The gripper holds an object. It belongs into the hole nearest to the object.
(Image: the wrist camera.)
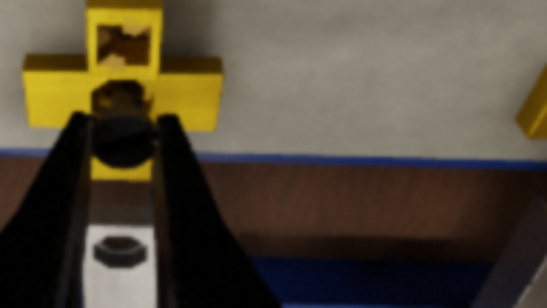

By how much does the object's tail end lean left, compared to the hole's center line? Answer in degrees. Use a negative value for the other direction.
-1

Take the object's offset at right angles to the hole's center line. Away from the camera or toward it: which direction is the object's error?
Toward the camera.

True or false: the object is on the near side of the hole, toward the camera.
True

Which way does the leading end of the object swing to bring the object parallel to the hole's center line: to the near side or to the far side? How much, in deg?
Near side, 14 degrees

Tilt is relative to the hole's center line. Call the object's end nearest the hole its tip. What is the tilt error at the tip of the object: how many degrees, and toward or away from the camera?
14° away from the camera

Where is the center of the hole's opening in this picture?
x=121, y=102

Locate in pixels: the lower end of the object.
x=121, y=97

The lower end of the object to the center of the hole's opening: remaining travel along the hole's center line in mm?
0.5 mm

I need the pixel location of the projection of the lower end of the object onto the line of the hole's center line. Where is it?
x=121, y=103

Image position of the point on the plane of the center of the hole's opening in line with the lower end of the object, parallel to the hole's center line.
x=121, y=96
